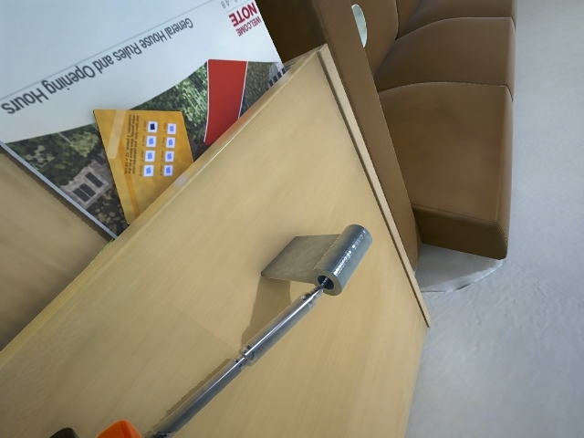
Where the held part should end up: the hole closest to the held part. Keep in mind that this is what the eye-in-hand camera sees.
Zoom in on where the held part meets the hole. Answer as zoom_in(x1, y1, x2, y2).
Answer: zoom_in(270, 250, 370, 350)
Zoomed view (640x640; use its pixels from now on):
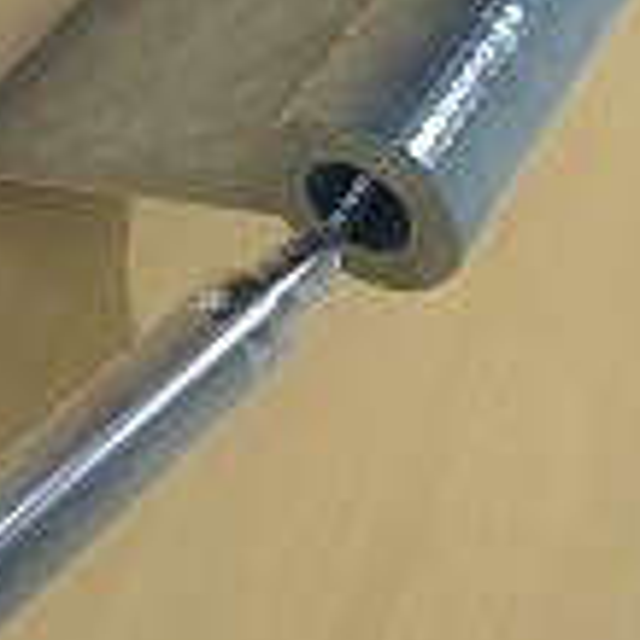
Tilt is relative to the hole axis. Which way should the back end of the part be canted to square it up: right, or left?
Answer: It should be canted right.
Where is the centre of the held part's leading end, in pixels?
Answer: [342, 232]
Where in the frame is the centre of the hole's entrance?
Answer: [357, 207]
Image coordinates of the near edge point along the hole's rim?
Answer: [378, 178]
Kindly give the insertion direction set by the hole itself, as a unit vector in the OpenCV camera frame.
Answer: [0.55, -0.52, 0.65]
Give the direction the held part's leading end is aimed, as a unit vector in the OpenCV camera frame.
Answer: [0.69, -0.44, 0.57]
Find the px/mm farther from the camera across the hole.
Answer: 6.3
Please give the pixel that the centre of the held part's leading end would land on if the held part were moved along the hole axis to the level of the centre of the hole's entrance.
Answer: [368, 195]
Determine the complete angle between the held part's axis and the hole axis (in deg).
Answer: 10
